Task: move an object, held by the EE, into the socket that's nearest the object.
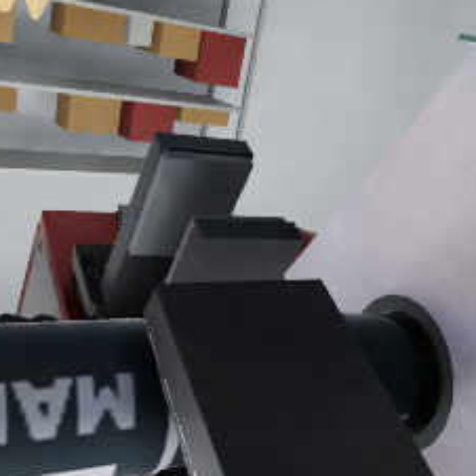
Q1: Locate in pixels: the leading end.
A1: (379, 371)
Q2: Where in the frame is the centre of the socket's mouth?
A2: (395, 372)
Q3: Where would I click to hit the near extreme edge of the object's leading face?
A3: (419, 367)
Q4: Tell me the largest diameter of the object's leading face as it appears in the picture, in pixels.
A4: 115 px
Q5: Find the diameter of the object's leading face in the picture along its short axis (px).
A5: 74 px
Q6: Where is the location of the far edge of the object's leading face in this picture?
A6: (344, 374)
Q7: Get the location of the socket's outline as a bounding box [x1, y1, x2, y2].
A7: [357, 310, 440, 436]
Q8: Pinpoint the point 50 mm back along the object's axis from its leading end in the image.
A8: (126, 397)
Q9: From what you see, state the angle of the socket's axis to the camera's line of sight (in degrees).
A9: 49°
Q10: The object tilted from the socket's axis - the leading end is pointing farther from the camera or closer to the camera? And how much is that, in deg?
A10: Farther, 1°
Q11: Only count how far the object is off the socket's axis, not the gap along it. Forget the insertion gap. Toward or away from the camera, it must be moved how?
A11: Toward the camera
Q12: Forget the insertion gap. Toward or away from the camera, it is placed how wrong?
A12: Too far away from the camera
